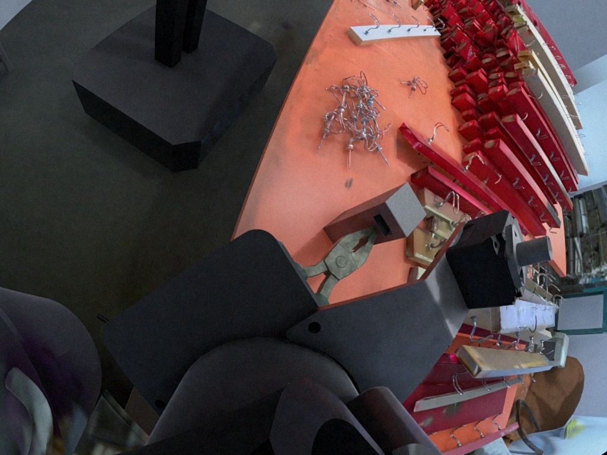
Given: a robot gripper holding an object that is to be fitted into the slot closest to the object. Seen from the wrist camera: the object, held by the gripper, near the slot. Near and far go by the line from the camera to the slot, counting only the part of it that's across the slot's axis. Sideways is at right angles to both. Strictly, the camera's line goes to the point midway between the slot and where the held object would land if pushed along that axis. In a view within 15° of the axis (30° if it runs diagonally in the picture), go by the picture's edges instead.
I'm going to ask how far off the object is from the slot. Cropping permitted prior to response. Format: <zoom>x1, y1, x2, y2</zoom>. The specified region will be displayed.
<zoom>300, 190, 400, 290</zoom>
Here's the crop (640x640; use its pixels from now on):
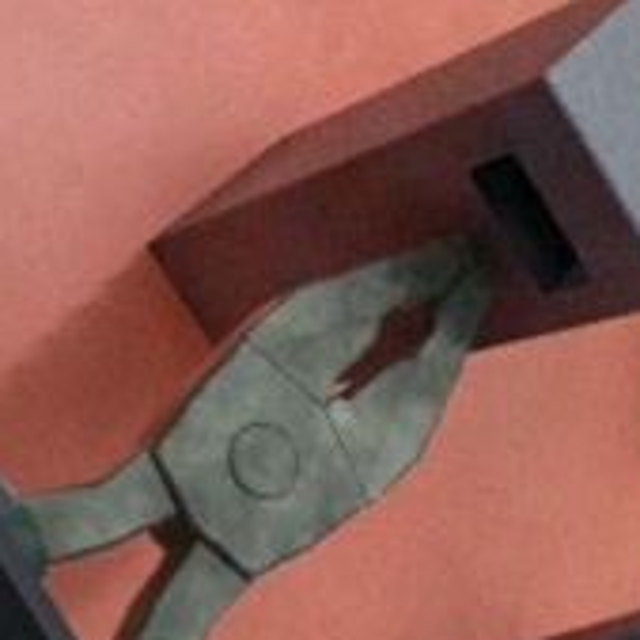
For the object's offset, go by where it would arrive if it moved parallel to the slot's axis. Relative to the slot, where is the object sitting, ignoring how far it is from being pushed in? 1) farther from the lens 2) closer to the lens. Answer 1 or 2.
1
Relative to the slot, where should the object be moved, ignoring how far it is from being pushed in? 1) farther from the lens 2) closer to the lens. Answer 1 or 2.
2
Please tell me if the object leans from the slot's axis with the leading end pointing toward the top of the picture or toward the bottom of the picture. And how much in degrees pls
0°
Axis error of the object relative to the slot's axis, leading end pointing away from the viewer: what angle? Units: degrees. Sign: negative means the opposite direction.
1
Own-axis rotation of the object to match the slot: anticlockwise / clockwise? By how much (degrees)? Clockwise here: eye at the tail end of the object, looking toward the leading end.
clockwise, 8°
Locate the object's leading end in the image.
(471, 262)
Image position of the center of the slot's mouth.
(529, 225)
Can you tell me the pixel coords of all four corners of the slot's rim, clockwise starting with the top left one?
(465, 169), (513, 151), (594, 282), (544, 296)
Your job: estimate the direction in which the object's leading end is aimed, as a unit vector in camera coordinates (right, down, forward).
[0.72, -0.52, 0.45]
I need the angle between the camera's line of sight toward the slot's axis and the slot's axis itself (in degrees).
50°
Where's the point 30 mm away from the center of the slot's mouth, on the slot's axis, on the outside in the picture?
(377, 369)
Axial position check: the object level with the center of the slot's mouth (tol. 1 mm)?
yes
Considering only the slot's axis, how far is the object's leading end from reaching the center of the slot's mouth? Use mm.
0.7 mm
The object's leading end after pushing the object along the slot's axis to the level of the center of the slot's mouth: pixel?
(474, 259)
